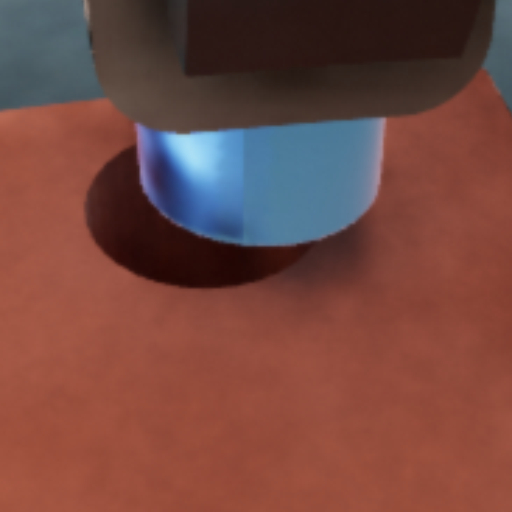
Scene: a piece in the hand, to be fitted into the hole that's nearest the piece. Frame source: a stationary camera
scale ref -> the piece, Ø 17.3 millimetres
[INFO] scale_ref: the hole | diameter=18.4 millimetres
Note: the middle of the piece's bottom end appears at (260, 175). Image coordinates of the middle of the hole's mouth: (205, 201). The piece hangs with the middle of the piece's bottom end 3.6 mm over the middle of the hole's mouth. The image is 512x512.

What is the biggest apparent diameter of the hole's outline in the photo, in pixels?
243

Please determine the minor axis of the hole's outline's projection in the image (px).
160

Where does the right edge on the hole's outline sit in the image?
(327, 202)

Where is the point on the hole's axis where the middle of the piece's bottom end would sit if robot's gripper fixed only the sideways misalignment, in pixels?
(204, 164)

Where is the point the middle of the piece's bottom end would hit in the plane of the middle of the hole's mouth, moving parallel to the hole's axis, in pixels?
(259, 212)

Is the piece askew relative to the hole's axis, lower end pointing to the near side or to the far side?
near side

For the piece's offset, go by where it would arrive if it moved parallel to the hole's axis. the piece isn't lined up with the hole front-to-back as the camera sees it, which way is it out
forward, toward the camera
